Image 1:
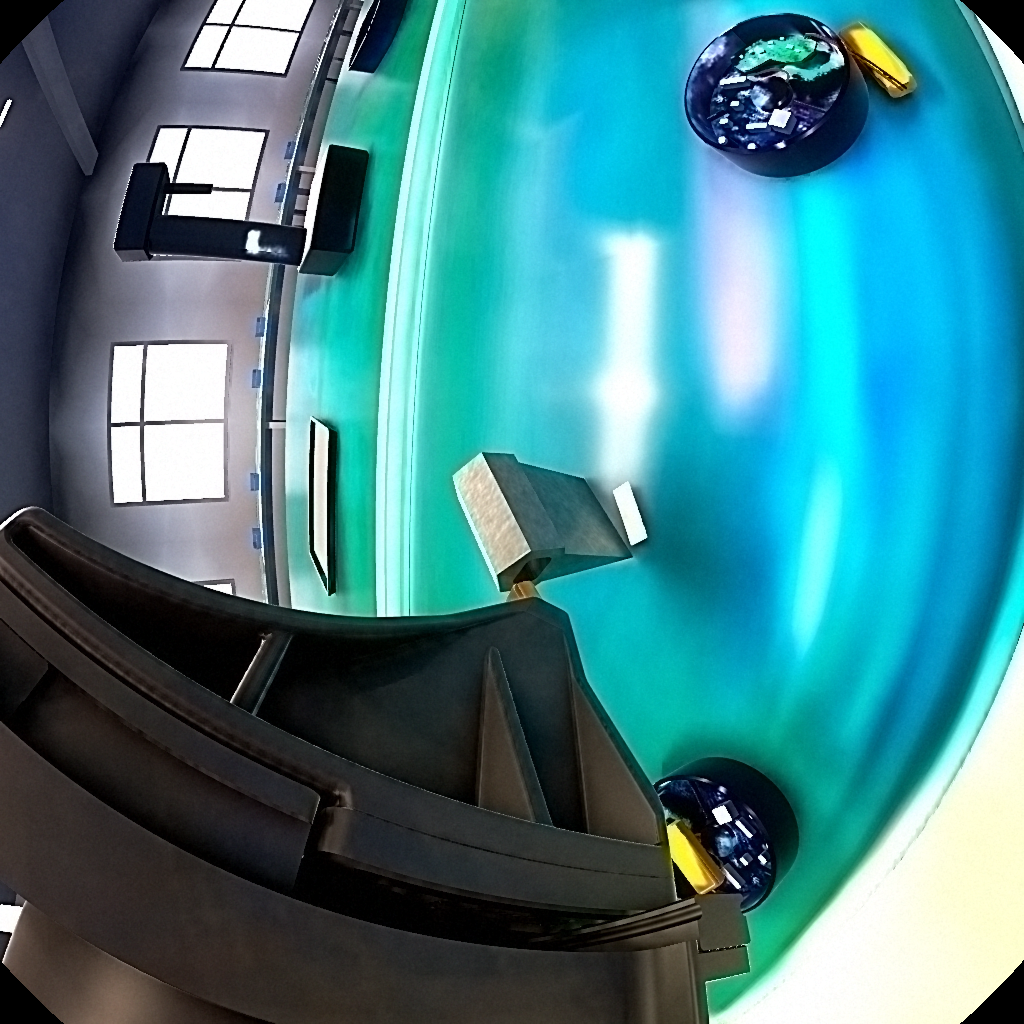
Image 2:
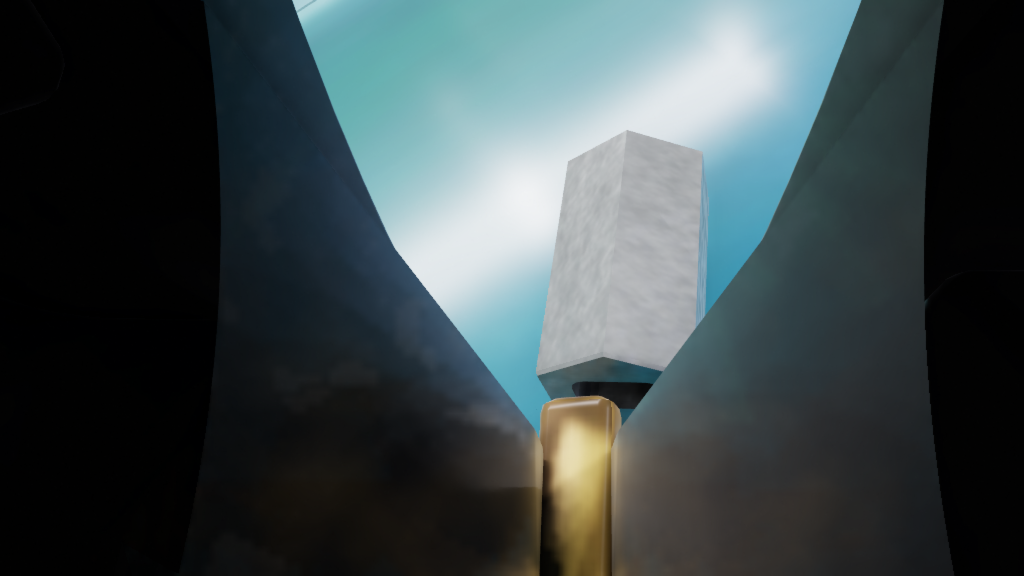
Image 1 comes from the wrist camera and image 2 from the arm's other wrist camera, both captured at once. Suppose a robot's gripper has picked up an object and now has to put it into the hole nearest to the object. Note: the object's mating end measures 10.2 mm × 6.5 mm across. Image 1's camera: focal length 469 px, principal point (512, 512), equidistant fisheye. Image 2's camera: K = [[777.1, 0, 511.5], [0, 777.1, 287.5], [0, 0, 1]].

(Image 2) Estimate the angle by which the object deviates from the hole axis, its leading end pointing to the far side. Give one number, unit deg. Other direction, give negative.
-3
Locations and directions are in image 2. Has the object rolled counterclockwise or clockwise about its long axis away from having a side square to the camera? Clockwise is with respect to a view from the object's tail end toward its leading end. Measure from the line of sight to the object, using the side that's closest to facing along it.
Counterclockwise
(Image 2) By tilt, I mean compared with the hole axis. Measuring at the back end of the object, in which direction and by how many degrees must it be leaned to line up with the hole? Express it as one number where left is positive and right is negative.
+5°
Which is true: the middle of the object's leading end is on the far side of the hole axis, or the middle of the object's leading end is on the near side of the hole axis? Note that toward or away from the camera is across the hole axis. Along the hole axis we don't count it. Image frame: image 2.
Near side
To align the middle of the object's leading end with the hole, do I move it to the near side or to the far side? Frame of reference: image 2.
Far side
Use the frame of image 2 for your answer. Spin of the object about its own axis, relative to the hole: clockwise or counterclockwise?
Counterclockwise
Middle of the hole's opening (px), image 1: (531, 570)
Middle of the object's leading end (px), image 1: (516, 589)
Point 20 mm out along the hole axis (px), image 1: (561, 629)
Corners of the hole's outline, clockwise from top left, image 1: (529, 559), (554, 556), (534, 581), (510, 584)
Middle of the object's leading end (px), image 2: (581, 402)
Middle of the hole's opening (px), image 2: (619, 395)
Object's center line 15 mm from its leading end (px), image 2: (577, 516)
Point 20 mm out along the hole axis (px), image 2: (606, 541)
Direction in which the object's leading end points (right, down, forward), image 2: [0.07, -0.88, 0.46]
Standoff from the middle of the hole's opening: 3.3 mm
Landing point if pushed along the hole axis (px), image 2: (584, 380)
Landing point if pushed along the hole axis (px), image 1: (512, 580)
